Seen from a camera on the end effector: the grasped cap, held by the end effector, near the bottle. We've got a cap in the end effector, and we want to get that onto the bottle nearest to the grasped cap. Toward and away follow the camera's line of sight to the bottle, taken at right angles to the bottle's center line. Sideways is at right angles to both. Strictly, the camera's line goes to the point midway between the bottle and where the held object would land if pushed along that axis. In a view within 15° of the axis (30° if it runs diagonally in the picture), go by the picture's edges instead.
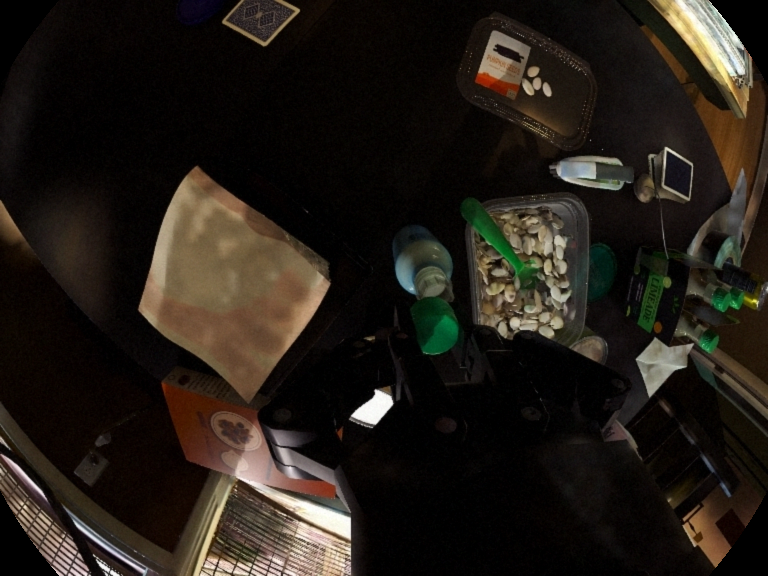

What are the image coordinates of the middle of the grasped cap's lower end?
[429, 316]
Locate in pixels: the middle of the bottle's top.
[438, 298]
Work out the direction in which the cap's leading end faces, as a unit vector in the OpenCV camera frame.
[-0.04, -0.41, 0.91]
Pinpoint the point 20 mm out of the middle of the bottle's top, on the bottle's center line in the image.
[443, 311]
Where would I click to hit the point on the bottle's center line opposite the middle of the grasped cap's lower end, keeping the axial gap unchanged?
[444, 312]
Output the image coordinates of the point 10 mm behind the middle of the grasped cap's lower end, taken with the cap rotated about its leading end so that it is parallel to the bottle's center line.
[432, 325]
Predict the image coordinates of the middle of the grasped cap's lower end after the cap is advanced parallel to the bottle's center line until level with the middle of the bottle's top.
[425, 301]
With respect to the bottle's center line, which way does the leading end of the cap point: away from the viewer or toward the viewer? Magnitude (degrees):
5° toward
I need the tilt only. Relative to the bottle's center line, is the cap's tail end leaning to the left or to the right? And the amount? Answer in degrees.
0°
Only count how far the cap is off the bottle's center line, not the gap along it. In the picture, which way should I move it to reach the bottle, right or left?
right
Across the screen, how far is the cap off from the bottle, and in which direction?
8.2 mm to the left
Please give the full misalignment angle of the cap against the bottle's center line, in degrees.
5
